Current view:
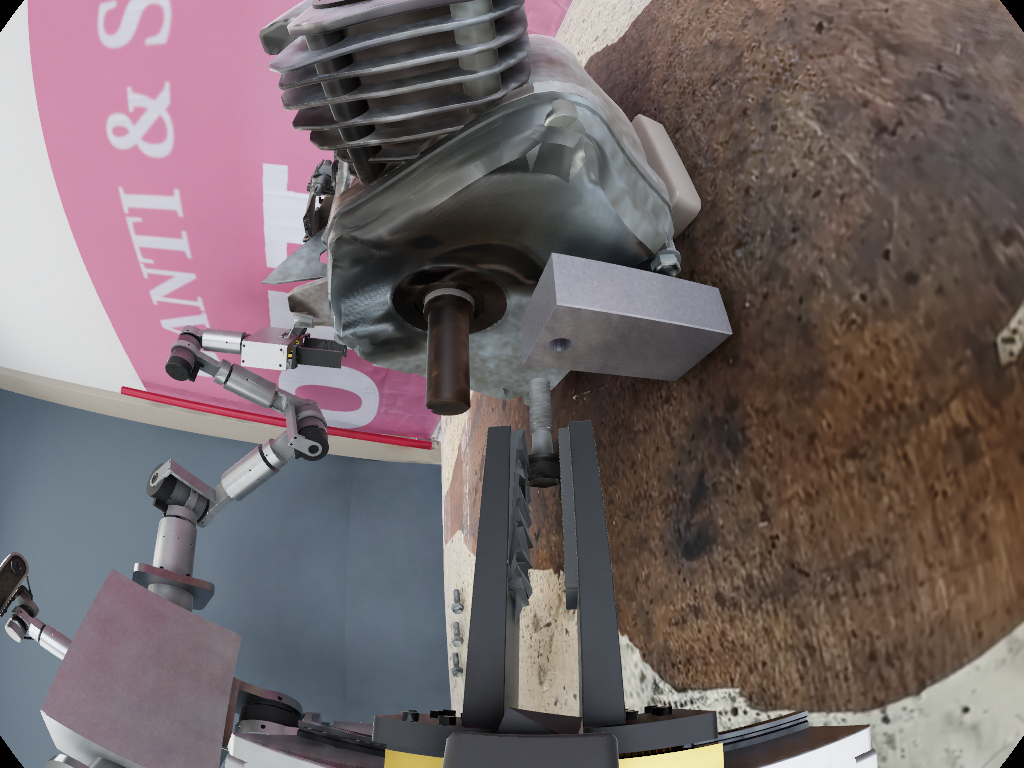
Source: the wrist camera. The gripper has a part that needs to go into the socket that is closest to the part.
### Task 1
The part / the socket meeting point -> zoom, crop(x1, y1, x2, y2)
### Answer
crop(460, 260, 650, 450)
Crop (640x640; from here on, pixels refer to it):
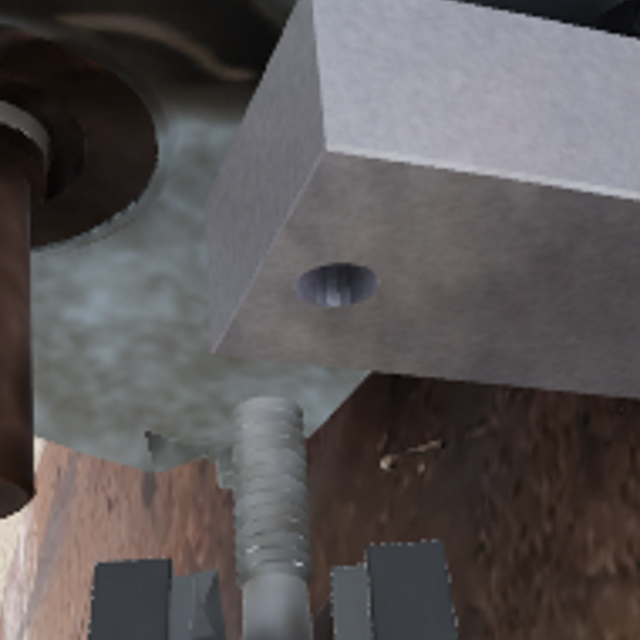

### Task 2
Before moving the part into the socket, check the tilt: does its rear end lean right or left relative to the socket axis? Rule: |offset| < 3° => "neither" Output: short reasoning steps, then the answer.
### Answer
Leading end at (267, 416)
20 mm back along its center line: (275, 587)
If it were straight, that would be at (275, 595)
The difference has a component of 0.5 px right
At about 10.0 px/mm, that's 0.5 / 10.0 = 0.0 mm
Its rear end leans asin(0.0 / 20) = 0° that way
So: neither

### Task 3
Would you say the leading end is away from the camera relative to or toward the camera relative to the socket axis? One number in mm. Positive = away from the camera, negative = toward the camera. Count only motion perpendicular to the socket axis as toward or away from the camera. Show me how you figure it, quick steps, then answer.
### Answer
Leading end at (267, 416), socket at (337, 285)
Gap along the axis ≈ 16.1 mm
Pushed straight in, it lands at (260, 285)
Its miss has a component of 5.2 px toward the camera
Scale that way ≈ 4.57 px/mm
Offset = 5.2 / 4.57 = 1.1 mm
So: -1.1

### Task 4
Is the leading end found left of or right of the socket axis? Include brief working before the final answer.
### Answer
Leading end at (267, 416), socket at (337, 285)
Gap along the axis ≈ 16.1 mm
Pushed straight in, it lands at (260, 285)
Its miss has a component of 76.6 px left
Scale that way ≈ 8.96 px/mm
Offset = 76.6 / 8.96 = 8.5 mm
So: left

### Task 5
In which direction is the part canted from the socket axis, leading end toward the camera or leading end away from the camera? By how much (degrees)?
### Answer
away, 6°

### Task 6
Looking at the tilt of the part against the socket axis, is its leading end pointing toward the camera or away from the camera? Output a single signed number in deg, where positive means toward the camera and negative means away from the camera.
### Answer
-6
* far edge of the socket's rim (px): (337, 306)
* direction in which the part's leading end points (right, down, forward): [-0.01, -0.85, 0.53]
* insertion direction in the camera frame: [-0.02, -0.90, 0.43]
